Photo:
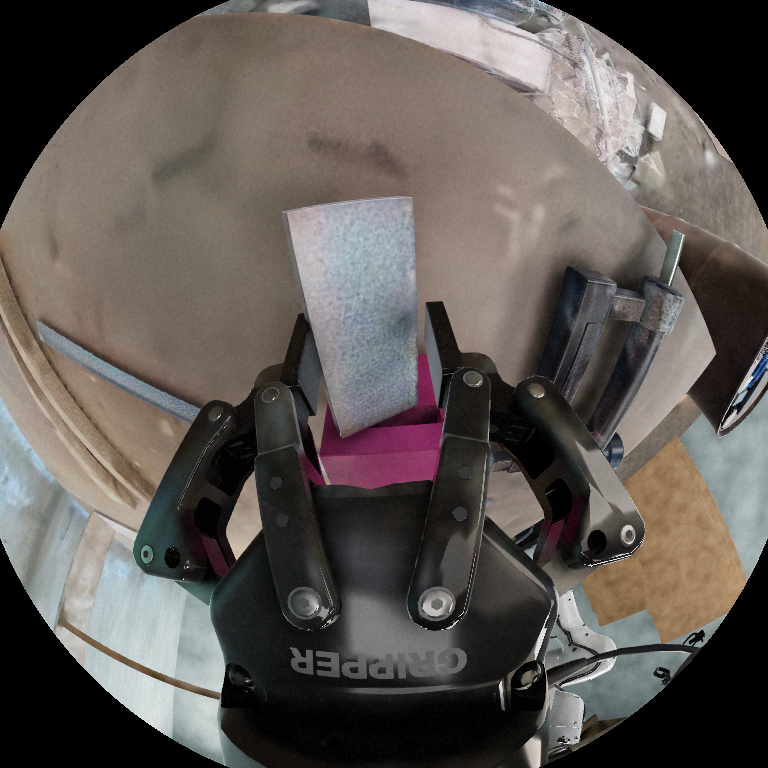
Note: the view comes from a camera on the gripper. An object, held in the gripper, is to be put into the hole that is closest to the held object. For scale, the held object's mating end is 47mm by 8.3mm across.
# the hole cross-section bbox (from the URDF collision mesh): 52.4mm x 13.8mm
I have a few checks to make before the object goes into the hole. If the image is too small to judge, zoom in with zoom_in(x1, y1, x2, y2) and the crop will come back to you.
zoom_in(210, 120, 590, 500)
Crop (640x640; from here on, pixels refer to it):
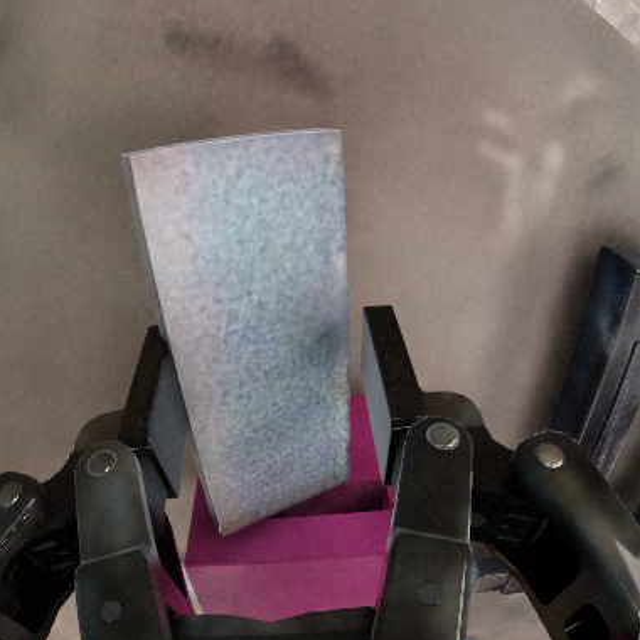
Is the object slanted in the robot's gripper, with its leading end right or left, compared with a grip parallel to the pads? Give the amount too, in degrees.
0°
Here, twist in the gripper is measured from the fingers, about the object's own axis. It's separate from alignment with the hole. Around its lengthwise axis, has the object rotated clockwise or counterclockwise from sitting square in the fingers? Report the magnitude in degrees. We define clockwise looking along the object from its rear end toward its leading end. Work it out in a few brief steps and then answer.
Across its leading end, its midline runs from (217, 529) to (344, 472)
Square in the fingers, that would run from (212, 505) to (355, 494)
So it's rolled about 27° counterclockwise
Final answer: Counterclockwise, 27°
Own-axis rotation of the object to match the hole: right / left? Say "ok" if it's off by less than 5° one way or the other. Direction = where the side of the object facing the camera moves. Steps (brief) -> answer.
Across its leading end, its midline runs from (217, 529) to (344, 472)
Matched to the hole, that would run from (212, 505) to (355, 494)
So it's rolled about 27° right
Final answer: Left
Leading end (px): (283, 500)
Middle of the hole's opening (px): (308, 500)
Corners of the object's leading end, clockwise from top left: (212, 521), (337, 465), (350, 479), (222, 538)
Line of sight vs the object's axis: 43°
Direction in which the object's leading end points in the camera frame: [0.07, 0.76, 0.65]
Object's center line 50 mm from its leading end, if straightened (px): (267, 366)
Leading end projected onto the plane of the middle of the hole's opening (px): (283, 502)
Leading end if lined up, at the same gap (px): (308, 498)
